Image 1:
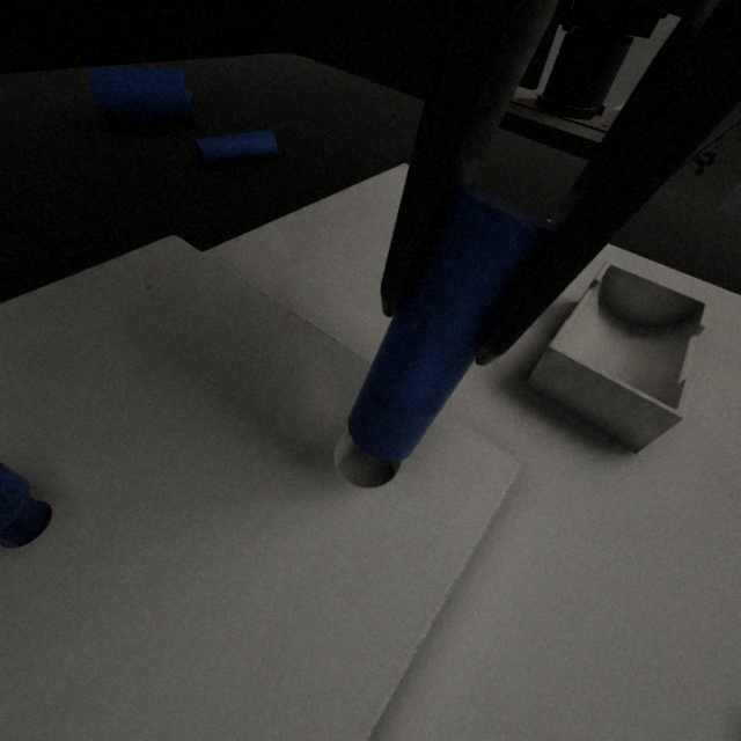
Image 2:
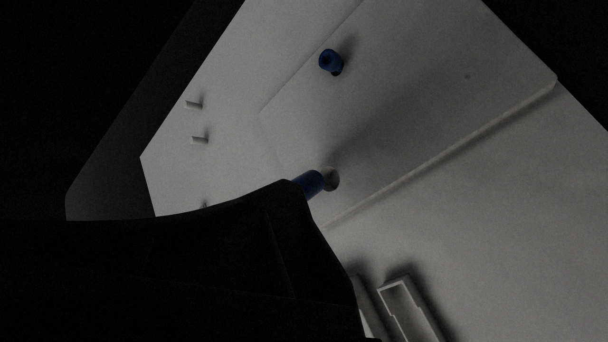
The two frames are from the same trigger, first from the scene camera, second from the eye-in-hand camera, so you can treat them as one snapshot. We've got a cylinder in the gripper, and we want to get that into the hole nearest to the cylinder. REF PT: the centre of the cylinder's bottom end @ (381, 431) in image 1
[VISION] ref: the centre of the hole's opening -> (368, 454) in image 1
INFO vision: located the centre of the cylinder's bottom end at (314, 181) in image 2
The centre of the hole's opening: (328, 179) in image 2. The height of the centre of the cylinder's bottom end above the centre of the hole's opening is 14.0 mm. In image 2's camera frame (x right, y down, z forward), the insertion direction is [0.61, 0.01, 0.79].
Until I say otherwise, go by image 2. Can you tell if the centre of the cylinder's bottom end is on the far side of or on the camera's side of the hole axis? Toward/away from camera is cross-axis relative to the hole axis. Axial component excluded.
far side
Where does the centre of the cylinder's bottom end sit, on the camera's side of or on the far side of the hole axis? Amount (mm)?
far side, 2 mm
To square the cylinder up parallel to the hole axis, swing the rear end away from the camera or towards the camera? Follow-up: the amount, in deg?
away, 4.4°
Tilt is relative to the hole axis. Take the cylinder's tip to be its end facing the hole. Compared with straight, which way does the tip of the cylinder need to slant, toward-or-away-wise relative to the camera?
Toward the camera
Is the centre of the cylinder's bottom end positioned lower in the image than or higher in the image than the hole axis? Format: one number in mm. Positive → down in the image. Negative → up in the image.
1
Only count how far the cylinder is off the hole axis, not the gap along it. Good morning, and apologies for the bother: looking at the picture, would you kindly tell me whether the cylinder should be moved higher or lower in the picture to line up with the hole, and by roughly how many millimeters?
Higher, by 1 mm
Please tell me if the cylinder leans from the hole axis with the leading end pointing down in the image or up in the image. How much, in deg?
up, 17.3°
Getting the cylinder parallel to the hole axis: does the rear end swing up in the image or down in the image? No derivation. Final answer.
up
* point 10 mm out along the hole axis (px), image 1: (371, 434)
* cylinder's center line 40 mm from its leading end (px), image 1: (473, 263)
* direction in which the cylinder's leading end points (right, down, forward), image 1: [-0.32, 0.73, 0.60]
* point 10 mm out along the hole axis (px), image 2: (320, 179)
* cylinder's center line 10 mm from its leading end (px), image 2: (306, 186)
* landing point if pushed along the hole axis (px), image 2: (325, 180)
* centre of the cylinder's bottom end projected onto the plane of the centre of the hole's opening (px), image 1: (375, 460)
